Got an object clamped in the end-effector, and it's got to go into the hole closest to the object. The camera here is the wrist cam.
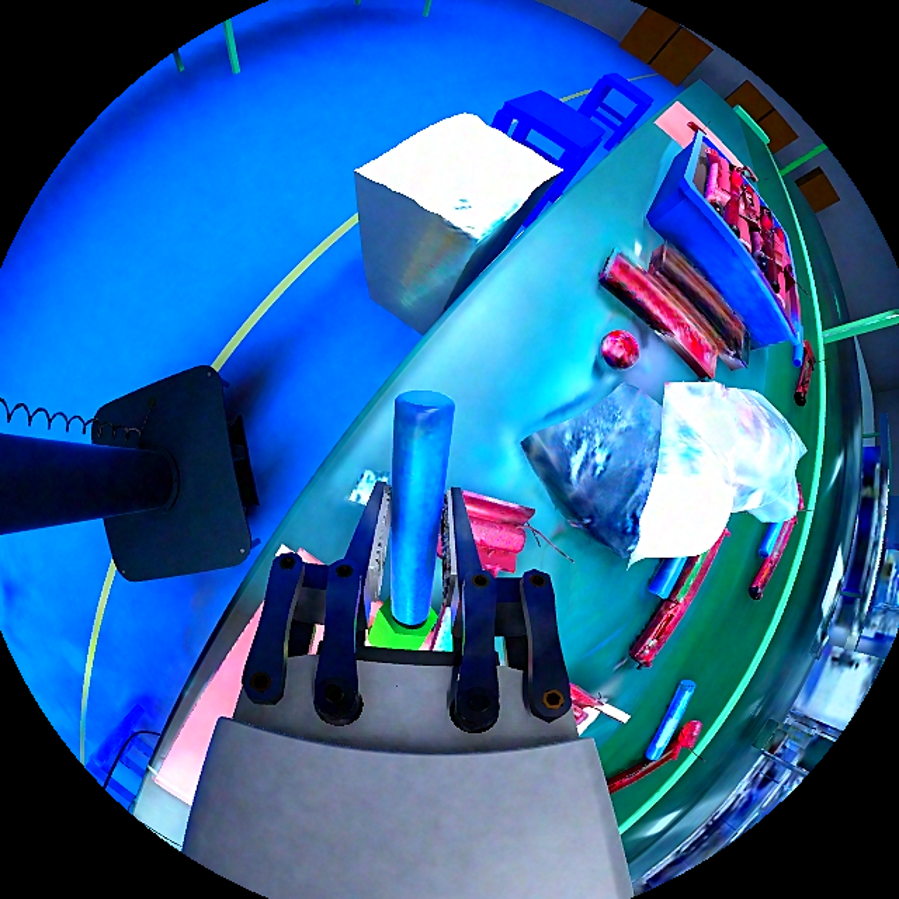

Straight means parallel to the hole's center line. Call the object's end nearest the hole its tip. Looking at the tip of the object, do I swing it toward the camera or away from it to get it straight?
Toward

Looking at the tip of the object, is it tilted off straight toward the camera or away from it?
Away

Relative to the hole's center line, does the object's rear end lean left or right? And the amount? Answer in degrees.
13 deg left

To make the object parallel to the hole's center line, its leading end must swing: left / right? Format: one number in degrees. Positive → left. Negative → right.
13
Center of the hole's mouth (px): [409, 613]
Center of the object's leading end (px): [410, 610]
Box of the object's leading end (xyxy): [392, 596, 428, 625]
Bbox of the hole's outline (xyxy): [390, 598, 427, 629]
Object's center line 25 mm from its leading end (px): [411, 587]
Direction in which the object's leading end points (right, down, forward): [-0.11, 0.88, 0.46]
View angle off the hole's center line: 38 deg
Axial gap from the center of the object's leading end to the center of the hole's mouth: 3.7 mm
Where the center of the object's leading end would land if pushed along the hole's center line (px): [409, 613]
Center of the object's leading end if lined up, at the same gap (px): [410, 610]
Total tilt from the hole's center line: 14 deg
